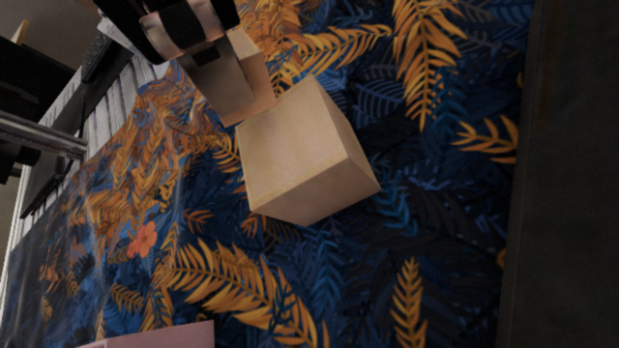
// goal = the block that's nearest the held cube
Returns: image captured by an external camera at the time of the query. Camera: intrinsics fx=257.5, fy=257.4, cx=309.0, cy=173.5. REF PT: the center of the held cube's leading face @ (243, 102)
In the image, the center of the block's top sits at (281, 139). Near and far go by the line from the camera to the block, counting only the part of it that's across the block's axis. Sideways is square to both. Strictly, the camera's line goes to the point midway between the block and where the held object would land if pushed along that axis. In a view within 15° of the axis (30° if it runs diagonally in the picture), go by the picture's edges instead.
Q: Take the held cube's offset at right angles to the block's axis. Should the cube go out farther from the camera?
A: No

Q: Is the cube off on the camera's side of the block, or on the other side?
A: the other side

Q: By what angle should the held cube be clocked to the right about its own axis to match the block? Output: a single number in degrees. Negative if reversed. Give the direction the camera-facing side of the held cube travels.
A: -14

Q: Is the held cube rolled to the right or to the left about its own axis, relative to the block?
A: right

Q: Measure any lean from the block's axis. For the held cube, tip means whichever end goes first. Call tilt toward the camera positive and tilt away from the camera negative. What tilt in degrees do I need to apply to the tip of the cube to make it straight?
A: +4°

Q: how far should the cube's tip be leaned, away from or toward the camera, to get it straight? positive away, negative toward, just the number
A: -4°

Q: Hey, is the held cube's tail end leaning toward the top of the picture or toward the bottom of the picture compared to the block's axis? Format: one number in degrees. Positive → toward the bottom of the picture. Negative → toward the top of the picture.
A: -25

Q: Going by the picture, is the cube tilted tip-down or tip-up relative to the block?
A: tip-down
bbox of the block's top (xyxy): [234, 71, 348, 212]
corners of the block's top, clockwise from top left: (234, 126), (311, 71), (348, 157), (249, 212)
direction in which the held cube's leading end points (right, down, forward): [0.14, 0.59, 0.80]
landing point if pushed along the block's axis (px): (261, 115)
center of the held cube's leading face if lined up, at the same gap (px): (263, 126)
